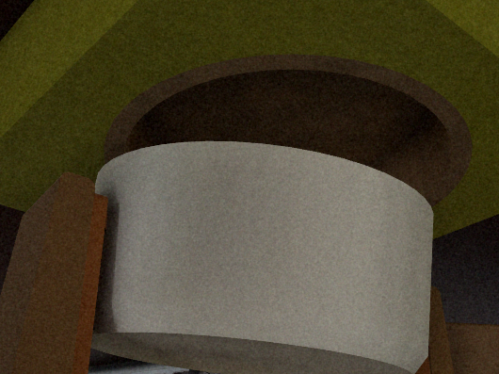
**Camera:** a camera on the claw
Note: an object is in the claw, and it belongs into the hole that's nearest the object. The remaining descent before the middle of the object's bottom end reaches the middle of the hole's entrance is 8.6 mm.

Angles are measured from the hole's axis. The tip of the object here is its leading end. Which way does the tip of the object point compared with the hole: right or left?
Right
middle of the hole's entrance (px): (288, 171)
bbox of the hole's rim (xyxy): [124, 69, 452, 238]
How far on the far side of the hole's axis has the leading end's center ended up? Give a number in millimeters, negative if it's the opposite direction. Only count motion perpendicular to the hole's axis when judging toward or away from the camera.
-3
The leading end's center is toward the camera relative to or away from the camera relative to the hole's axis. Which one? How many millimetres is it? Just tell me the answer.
toward, 3 mm
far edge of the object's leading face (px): (270, 253)
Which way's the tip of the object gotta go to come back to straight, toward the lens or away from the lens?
Away
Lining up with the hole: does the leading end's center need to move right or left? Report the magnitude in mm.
right, 4 mm
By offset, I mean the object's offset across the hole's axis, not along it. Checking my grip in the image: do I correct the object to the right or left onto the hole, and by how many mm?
Right, 4 mm
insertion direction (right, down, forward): [-0.02, -0.90, 0.44]
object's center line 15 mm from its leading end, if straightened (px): (265, 302)
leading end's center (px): (265, 210)
